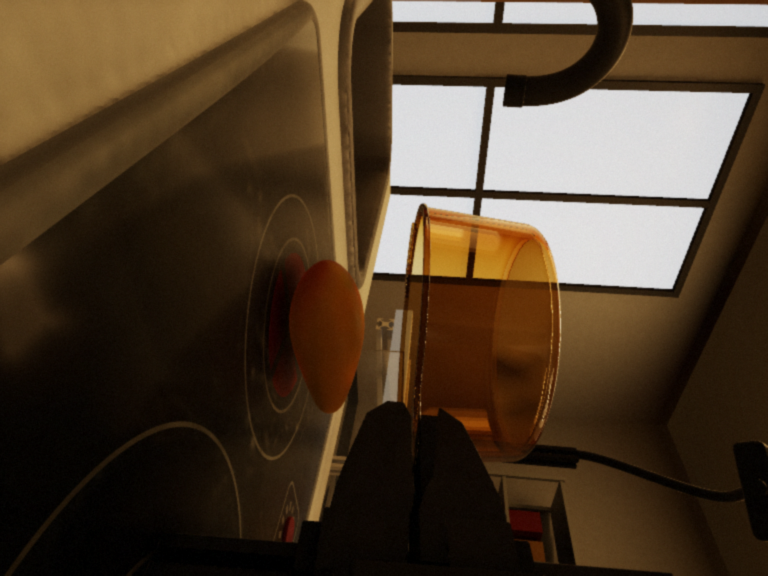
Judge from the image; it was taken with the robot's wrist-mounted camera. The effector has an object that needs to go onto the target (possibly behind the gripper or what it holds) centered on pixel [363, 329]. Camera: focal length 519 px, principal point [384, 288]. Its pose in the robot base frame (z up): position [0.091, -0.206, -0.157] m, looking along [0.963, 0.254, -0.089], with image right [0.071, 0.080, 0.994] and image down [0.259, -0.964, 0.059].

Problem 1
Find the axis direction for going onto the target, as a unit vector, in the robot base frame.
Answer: [0.00, 0.00, -1.00]
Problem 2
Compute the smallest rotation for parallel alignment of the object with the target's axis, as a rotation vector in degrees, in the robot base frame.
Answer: [0, -6, 0]
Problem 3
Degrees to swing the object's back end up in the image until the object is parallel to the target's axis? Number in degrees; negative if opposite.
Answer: 1.1
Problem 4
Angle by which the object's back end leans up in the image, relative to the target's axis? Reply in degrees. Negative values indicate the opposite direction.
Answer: -1.1
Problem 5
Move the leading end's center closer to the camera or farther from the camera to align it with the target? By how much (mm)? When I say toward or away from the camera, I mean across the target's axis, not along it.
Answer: Hard to tell from this view: somewhere between 3 mm farther and 15 mm farther. I'd look again from closer, or from another side.
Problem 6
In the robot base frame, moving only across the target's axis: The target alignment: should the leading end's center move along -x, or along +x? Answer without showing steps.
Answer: +x
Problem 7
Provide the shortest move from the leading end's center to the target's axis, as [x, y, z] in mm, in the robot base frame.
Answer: [5.7, 0.5, 0.0]
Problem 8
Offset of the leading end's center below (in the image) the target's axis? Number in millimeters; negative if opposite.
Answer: -1
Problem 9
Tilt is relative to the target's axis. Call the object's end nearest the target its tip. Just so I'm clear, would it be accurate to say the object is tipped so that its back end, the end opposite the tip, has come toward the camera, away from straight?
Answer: No
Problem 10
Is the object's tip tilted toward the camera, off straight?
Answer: Yes.
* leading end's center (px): [408, 331]
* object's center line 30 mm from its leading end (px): [497, 339]
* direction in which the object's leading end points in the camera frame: [-1.00, -0.09, -0.01]
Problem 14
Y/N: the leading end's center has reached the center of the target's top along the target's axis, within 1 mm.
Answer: no
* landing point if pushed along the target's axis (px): [361, 328]
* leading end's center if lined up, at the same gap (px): [408, 333]
